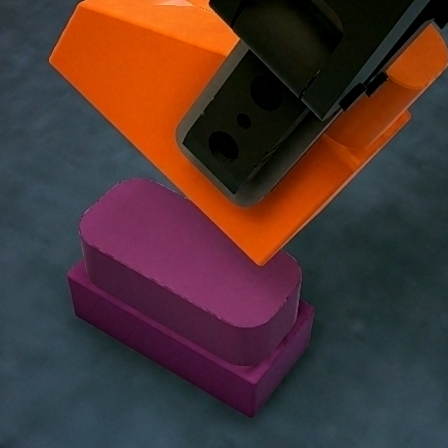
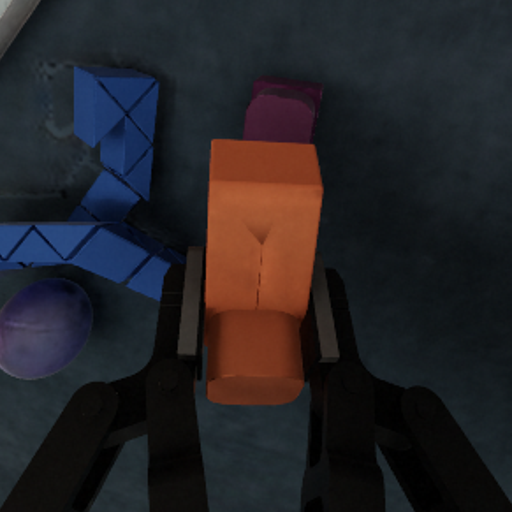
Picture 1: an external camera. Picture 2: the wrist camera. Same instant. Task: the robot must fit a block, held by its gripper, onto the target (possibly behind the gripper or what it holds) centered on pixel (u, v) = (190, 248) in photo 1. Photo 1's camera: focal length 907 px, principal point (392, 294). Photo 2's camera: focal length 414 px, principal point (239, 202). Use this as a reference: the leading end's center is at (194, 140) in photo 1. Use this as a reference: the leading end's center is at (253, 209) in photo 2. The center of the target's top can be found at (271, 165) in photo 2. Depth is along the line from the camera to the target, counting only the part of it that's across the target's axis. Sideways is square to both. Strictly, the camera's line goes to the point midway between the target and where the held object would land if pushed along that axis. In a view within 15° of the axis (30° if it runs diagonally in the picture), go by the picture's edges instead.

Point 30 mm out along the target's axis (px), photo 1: (188, 169)
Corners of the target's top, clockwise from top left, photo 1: (63, 229), (133, 167), (315, 266), (255, 339)
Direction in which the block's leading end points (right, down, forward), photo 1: [-0.59, 0.50, 0.63]
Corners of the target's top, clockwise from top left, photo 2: (247, 91), (317, 102), (292, 232), (232, 219)
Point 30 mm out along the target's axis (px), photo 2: (259, 192)
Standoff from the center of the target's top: 41.0 mm
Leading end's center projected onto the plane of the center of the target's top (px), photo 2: (270, 170)
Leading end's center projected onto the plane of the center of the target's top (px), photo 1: (196, 252)
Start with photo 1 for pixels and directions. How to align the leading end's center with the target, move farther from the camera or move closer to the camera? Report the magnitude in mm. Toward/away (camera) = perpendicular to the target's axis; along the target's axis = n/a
Farther, 1.3 mm
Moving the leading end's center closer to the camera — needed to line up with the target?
No
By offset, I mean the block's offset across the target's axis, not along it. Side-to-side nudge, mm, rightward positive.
-1.6 mm
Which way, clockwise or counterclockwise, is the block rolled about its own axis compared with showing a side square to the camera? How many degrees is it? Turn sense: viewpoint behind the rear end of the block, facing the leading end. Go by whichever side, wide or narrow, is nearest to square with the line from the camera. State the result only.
Clockwise, 12 degrees
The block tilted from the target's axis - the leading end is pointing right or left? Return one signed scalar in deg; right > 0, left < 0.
-27
